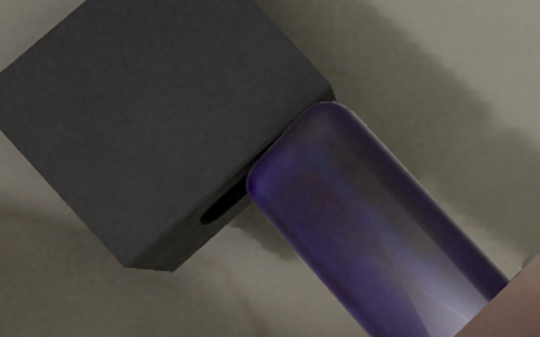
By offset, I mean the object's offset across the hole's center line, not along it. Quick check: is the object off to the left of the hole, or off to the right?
It's off to the right.
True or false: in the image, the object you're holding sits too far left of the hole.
False
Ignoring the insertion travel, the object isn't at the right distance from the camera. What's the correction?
Move it farther from the camera.
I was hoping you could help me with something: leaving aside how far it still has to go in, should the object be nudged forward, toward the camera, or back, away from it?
back
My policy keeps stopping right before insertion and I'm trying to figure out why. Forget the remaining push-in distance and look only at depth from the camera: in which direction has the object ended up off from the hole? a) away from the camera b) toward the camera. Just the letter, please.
b
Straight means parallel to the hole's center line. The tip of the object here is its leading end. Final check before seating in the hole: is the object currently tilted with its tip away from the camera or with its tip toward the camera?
It is tilted with its tip 10.8° away from the camera.
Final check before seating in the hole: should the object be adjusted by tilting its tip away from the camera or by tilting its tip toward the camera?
It should be adjusted by tilting its tip 10.8° toward the camera.
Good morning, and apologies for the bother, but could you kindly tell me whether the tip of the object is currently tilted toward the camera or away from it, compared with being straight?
Away
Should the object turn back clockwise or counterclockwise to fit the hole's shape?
clockwise
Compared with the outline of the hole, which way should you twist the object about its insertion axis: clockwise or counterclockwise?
Twist it clockwise.
